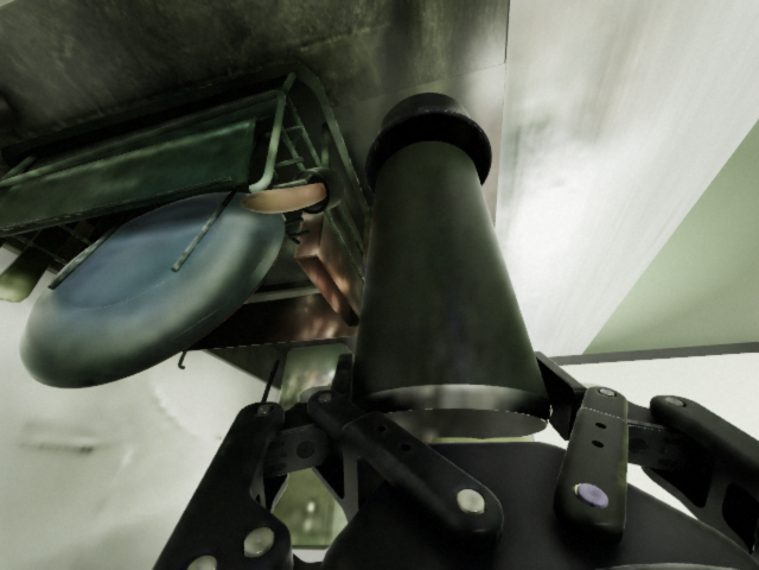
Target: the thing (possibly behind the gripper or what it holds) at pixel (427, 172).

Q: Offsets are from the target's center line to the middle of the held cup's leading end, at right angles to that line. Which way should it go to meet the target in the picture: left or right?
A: Right

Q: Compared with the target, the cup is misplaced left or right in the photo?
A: Left

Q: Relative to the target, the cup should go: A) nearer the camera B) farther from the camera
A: A

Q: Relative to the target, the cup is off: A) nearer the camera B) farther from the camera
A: B

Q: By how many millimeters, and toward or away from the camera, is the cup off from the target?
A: 9.0 mm away from the camera.
